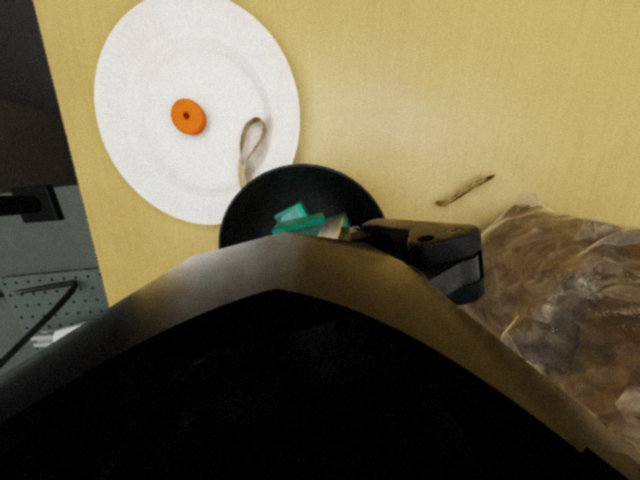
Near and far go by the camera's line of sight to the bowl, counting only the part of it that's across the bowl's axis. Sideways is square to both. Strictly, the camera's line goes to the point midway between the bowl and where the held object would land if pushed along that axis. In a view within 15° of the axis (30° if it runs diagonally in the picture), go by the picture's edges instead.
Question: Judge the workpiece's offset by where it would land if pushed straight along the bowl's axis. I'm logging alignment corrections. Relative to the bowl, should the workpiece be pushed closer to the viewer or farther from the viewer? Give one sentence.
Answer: It should be pushed farther from the viewer.
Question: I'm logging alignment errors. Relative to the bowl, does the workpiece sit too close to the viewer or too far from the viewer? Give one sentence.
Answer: It sits too close to the viewer.
